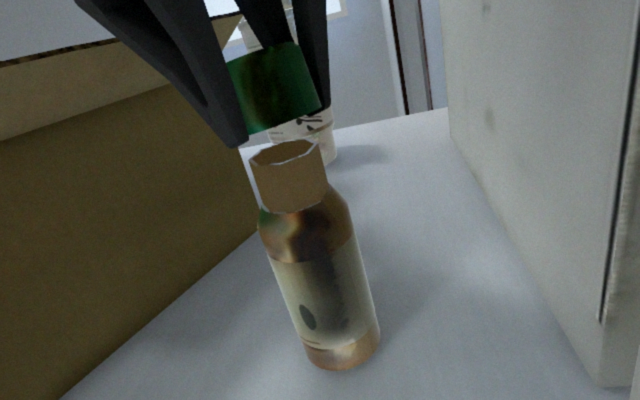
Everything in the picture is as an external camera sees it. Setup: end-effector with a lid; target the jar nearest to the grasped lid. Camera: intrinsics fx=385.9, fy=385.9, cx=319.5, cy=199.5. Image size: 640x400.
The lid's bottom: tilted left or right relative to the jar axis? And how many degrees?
4 degrees right
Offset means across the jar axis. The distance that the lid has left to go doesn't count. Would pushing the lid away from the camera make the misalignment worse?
No
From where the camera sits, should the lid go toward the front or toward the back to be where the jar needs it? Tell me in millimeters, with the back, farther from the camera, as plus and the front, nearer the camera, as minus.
+3.2 mm
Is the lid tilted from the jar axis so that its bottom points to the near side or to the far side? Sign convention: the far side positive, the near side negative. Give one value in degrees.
-9
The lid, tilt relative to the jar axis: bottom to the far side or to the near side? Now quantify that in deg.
9 degrees to the near side
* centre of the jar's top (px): (282, 151)
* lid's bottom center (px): (278, 121)
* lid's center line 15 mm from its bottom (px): (262, 79)
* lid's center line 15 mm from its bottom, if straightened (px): (266, 79)
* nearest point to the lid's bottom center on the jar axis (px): (273, 121)
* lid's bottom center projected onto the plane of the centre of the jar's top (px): (287, 152)
